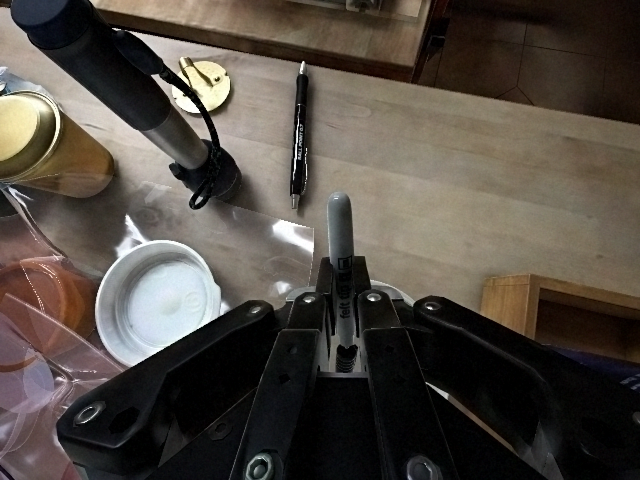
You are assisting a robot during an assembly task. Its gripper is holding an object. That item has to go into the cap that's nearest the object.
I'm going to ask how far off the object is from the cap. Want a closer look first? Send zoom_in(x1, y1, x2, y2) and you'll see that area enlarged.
zoom_in(300, 290, 400, 390)
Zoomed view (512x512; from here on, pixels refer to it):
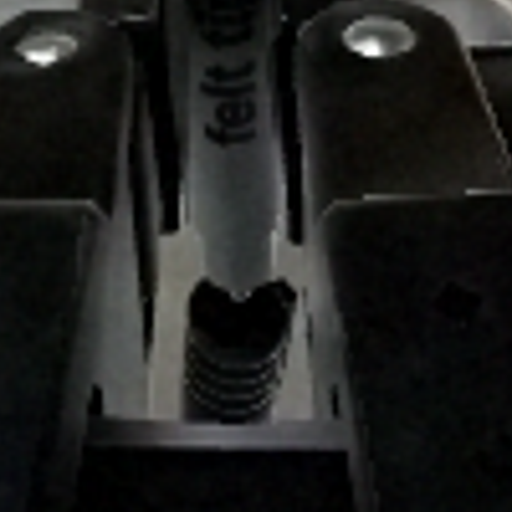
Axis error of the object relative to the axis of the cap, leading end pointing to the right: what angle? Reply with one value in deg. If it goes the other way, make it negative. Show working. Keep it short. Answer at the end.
Leading end at (240, 294)
30 mm back along its center line: (231, 129)
If it were straight, that would be at (259, 124)
The difference has a component of 27.5 px to the left
At about 9.19 px/mm, that's 27.5 / 9.19 = 3.0 mm
Its rear end leans asin(3.0 / 30) = 6° that way, so its leading end points to the right
=> 6
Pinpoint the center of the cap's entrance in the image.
(237, 309)
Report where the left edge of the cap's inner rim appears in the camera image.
(193, 302)
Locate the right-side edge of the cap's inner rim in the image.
(282, 317)
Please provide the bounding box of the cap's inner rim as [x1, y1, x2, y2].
[193, 271, 282, 349]
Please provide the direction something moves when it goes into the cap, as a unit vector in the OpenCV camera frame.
[-0.02, 0.84, 0.54]
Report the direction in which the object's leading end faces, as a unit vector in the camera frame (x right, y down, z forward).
[0.09, 0.83, 0.56]
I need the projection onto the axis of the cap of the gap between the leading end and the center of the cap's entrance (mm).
2.8 mm
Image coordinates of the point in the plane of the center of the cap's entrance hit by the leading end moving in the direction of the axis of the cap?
(238, 309)
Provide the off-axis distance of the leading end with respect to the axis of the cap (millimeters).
0.1 mm
